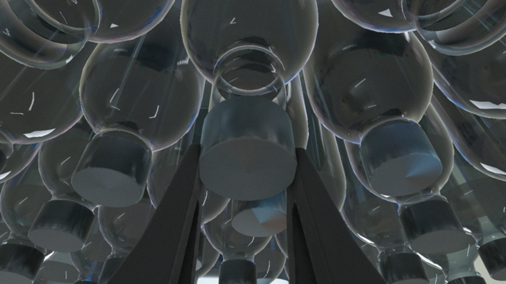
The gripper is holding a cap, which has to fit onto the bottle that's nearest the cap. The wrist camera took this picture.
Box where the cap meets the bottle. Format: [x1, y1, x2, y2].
[190, 60, 350, 220]
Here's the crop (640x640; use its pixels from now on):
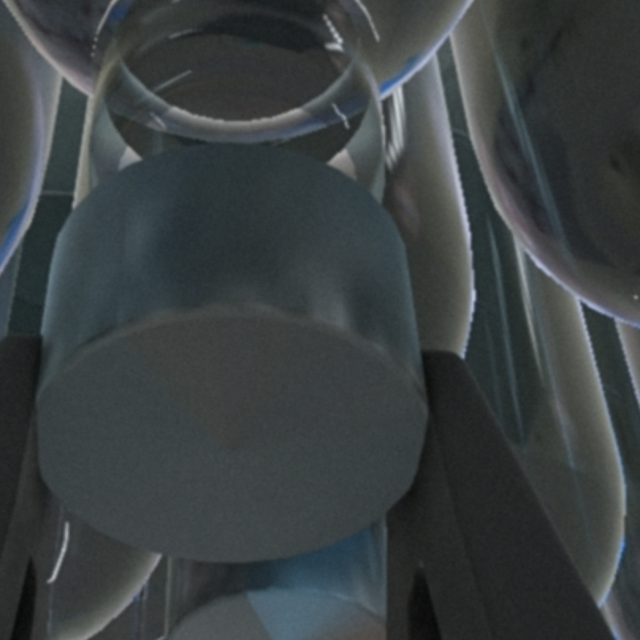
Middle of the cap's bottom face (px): (230, 285)
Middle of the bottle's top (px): (236, 194)
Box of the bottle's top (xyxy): [89, 69, 384, 298]
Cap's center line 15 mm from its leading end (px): (230, 430)
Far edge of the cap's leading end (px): (229, 402)
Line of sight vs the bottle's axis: 40 degrees
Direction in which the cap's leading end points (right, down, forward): [-0.01, -0.71, 0.70]
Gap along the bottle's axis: 0.91 cm
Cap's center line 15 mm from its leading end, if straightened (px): (228, 432)
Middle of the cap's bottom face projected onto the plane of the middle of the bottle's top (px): (230, 210)
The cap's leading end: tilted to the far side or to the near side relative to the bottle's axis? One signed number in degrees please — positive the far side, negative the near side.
1
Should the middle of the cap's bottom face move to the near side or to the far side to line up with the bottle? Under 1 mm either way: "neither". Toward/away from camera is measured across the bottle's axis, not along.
Near side
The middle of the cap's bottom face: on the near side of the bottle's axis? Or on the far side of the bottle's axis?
Far side
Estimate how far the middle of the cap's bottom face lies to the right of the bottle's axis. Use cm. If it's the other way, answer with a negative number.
-0.04
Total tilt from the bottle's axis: 1 degree
